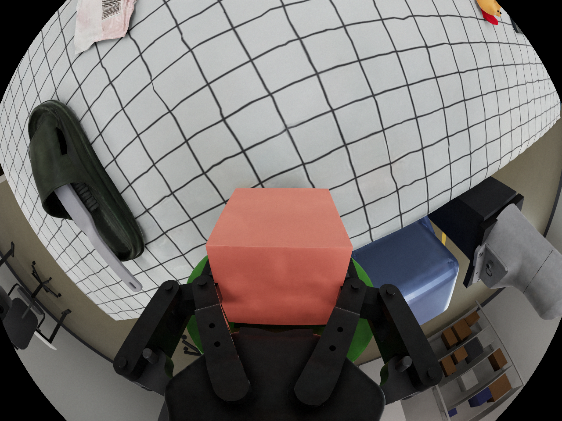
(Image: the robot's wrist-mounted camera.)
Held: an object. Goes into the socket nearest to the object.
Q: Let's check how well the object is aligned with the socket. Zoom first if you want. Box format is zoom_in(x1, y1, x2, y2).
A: zoom_in(150, 150, 370, 370)
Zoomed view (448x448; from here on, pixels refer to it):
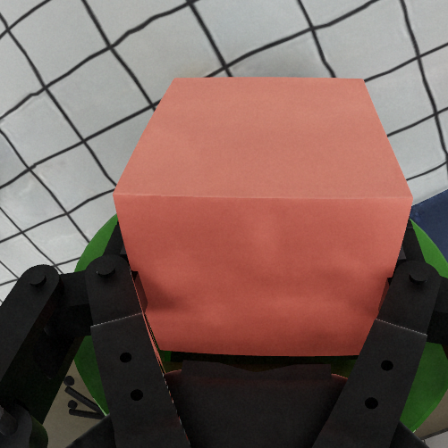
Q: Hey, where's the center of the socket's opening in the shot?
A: (268, 281)
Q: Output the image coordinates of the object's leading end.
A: (265, 279)
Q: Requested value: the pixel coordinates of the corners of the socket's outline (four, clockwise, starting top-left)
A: (184, 217), (342, 218), (379, 356), (163, 361)
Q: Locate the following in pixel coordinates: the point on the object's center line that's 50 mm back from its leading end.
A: (263, 174)
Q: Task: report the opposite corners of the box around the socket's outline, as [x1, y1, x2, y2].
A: [163, 217, 379, 361]
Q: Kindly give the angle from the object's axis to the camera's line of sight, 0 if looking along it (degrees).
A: 40°
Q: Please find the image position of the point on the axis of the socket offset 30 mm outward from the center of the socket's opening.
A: (273, 226)
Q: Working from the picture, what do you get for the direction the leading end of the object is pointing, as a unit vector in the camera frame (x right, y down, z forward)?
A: [0.01, 0.88, 0.48]
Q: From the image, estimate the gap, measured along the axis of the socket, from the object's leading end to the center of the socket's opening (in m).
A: 0.0021 m
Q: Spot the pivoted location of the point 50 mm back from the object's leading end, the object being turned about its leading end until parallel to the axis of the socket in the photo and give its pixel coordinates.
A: (272, 175)
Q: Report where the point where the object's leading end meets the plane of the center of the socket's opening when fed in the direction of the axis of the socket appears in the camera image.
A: (264, 283)
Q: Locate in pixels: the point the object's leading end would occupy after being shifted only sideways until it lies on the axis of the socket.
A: (268, 278)
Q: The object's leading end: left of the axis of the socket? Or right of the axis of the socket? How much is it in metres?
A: left, 0.0013 m
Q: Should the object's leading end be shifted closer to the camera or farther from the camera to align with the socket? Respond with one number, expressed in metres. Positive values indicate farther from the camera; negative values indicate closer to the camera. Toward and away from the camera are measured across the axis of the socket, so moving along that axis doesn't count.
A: +0.0010
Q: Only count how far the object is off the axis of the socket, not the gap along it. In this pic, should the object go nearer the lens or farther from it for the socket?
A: Farther
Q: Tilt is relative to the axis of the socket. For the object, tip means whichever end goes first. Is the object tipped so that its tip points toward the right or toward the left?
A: Its tip points toward the right.
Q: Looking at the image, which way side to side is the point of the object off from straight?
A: Right
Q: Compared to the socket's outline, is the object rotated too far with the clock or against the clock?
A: with
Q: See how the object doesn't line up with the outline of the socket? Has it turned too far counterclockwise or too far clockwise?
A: clockwise
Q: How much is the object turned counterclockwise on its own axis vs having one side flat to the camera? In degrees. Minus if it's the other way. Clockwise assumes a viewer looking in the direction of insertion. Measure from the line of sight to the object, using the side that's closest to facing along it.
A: -3
